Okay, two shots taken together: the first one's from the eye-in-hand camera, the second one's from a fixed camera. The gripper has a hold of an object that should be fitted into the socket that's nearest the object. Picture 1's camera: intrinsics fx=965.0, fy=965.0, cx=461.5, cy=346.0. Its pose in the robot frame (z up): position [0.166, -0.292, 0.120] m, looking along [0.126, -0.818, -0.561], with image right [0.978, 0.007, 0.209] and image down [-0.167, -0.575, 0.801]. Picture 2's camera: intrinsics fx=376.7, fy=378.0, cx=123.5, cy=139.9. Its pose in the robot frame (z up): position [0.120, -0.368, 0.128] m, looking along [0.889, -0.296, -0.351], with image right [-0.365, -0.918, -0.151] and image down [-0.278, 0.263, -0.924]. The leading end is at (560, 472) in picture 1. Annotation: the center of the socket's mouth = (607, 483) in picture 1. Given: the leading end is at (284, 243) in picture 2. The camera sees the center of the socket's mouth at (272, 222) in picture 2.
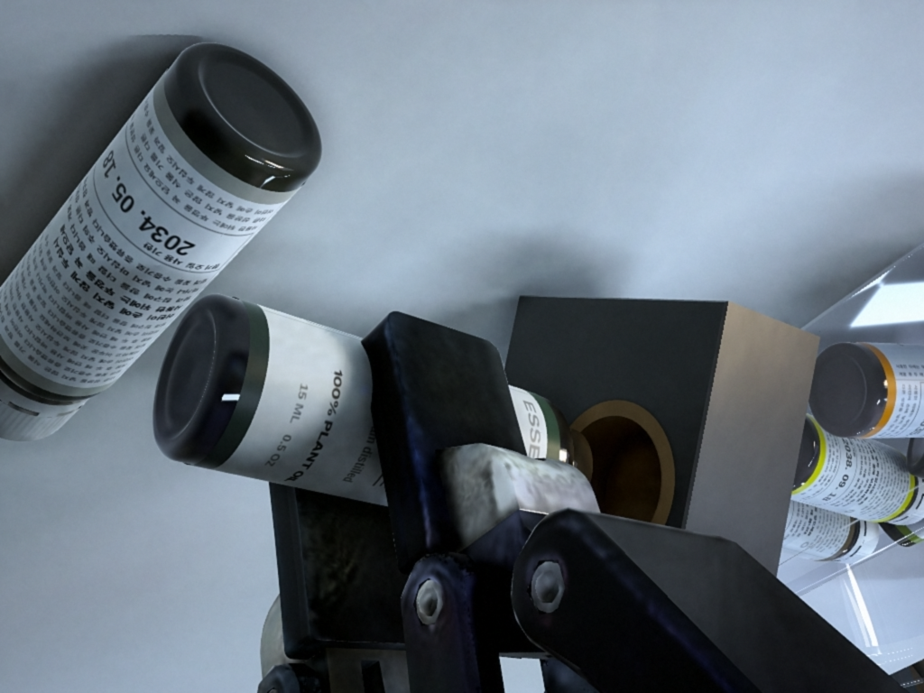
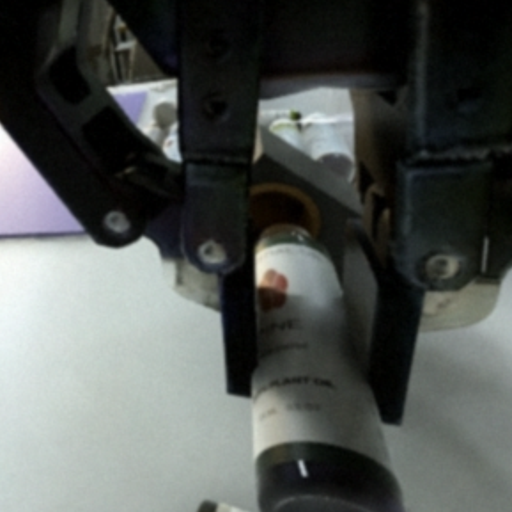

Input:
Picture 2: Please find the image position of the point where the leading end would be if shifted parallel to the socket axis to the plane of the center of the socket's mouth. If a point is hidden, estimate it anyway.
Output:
(282, 229)
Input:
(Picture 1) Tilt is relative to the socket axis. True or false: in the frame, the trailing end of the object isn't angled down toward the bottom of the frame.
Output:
True
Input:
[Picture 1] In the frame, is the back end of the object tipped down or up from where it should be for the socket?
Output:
up
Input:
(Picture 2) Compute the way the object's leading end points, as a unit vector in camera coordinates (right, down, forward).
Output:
[0.26, -0.44, 0.86]
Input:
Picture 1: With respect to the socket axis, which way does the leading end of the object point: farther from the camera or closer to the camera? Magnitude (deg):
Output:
closer, 2 degrees
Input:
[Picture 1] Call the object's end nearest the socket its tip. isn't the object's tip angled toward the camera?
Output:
yes
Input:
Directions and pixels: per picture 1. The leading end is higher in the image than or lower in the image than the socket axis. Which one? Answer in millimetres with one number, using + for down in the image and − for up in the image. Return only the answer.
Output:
0
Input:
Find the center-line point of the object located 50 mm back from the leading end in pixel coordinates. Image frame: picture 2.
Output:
(311, 403)
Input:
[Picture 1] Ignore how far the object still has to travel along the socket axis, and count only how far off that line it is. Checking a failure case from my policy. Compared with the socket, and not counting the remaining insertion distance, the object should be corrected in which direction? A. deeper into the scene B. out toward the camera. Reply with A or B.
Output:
B
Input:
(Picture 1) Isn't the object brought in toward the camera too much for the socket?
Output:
No
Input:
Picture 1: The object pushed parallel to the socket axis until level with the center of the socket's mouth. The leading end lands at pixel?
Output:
(590, 478)
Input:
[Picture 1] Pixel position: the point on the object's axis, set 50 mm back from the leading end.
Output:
(313, 406)
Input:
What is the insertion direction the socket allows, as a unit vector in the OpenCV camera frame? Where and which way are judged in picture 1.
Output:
[0.78, 0.21, 0.59]
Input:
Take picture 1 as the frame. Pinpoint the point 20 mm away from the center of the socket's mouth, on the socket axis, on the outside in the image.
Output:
(524, 468)
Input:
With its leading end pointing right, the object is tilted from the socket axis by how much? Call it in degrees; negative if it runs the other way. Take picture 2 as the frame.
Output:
1
